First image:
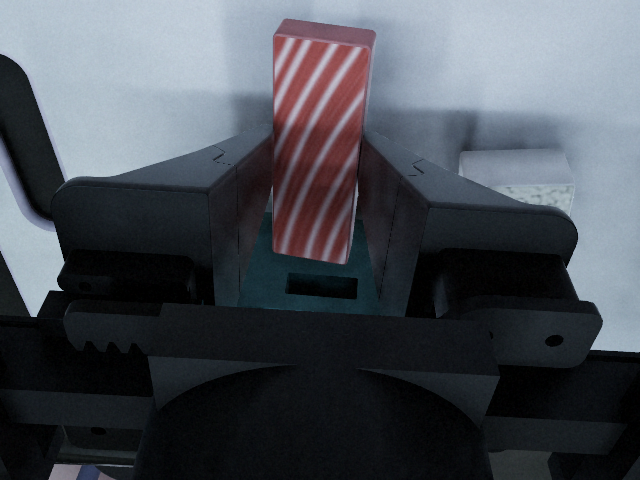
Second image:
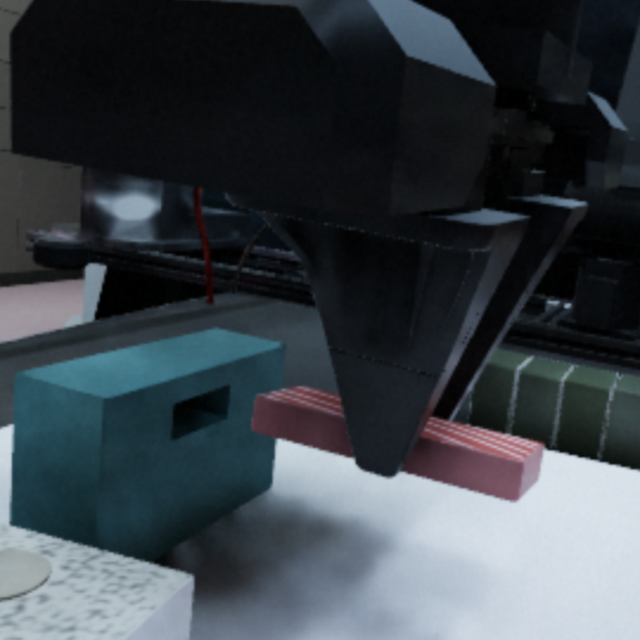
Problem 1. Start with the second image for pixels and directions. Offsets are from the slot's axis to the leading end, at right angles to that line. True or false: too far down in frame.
False
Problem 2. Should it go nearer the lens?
Yes
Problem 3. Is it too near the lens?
No
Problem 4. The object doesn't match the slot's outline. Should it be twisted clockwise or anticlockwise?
anticlockwise
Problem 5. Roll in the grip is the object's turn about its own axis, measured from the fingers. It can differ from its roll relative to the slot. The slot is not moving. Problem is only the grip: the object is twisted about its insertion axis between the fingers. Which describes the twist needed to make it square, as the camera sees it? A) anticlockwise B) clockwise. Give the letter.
A
